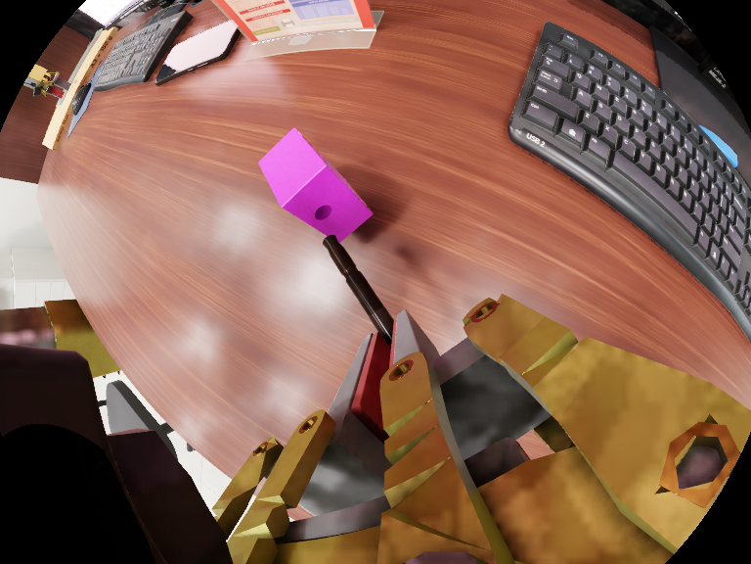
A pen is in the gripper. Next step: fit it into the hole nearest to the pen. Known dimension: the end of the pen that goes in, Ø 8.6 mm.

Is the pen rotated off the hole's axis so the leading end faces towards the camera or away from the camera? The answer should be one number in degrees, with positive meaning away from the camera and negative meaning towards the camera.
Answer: -7
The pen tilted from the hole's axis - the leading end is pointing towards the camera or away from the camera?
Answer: Towards
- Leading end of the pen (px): (328, 239)
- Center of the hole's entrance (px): (323, 212)
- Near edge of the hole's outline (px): (319, 207)
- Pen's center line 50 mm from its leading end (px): (384, 322)
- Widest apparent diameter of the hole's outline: 19 px
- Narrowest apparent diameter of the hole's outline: 12 px
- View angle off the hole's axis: 49°
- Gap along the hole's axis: 16.6 mm
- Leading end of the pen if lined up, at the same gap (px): (337, 233)
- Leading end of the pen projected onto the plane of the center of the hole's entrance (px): (315, 218)
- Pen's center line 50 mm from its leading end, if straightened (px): (381, 320)
